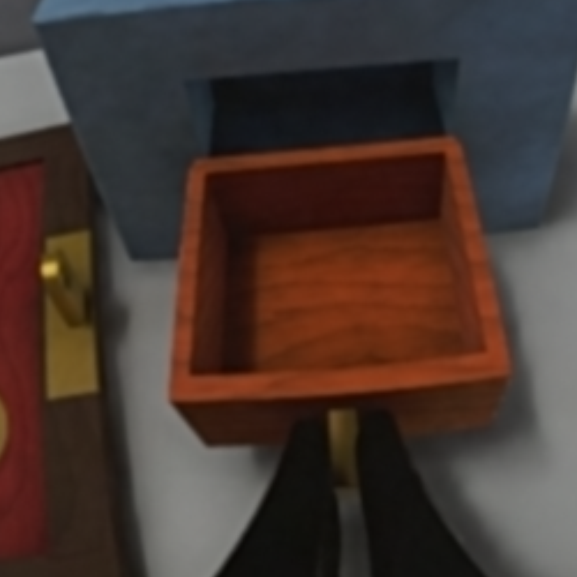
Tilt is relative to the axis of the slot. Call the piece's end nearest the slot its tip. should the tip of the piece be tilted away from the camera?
yes

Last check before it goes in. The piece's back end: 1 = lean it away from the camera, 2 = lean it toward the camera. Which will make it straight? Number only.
2

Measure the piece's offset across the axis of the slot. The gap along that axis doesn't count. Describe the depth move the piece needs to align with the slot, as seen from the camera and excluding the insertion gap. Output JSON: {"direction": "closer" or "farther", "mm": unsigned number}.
{"direction": "closer", "mm": 10.9}

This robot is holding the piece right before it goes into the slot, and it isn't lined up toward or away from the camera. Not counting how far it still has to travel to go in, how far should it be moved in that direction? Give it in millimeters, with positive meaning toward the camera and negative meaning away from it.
+10.9 mm
